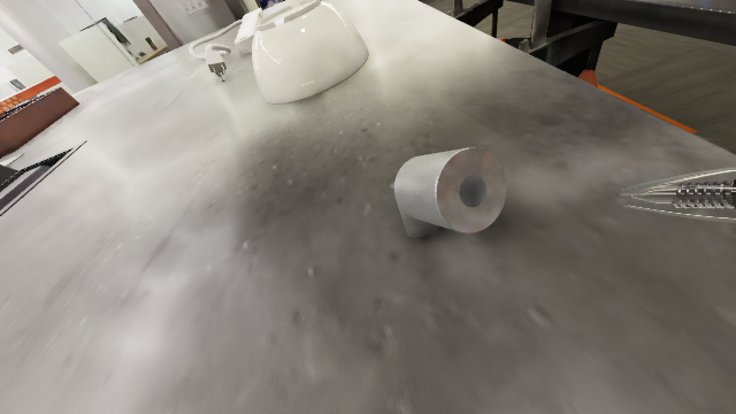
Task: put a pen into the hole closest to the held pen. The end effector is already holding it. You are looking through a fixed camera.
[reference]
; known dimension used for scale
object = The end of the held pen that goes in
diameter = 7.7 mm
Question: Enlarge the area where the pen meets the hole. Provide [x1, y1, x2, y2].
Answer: [376, 50, 736, 410]
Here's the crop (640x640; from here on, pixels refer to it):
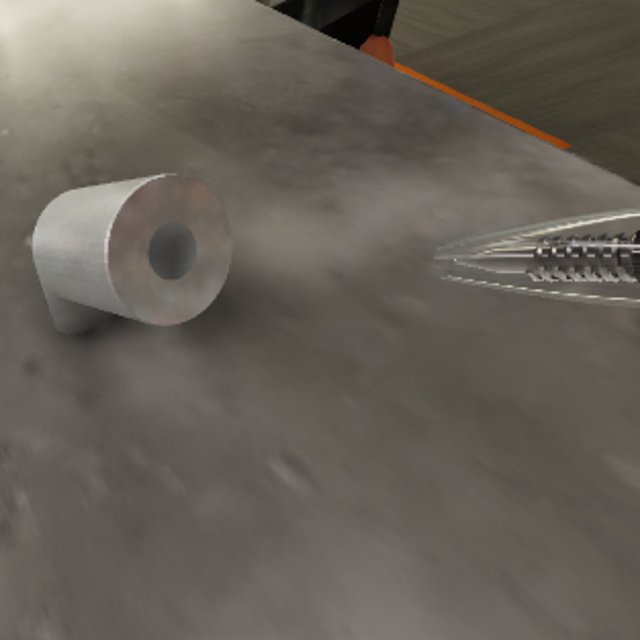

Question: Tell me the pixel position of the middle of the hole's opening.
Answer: x=172, y=251

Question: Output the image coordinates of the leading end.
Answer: x=444, y=260

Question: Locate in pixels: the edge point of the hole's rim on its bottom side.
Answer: x=170, y=280

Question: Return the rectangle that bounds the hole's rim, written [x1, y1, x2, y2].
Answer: [148, 222, 196, 280]

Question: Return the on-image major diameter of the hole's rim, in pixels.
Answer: 58 px

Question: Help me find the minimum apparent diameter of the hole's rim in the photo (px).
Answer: 48 px

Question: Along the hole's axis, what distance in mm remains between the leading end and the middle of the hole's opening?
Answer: 35.1 mm

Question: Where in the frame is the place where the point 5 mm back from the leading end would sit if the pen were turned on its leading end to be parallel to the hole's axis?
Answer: x=515, y=264

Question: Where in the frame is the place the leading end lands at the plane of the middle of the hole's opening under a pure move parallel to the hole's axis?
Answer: x=184, y=247

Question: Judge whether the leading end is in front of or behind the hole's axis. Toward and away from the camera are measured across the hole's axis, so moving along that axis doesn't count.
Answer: Behind

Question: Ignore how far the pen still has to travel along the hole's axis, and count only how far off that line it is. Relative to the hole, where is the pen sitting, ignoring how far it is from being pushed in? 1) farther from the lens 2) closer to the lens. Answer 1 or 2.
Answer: 1

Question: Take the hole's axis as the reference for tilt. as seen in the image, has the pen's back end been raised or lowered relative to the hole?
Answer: it's been raised.
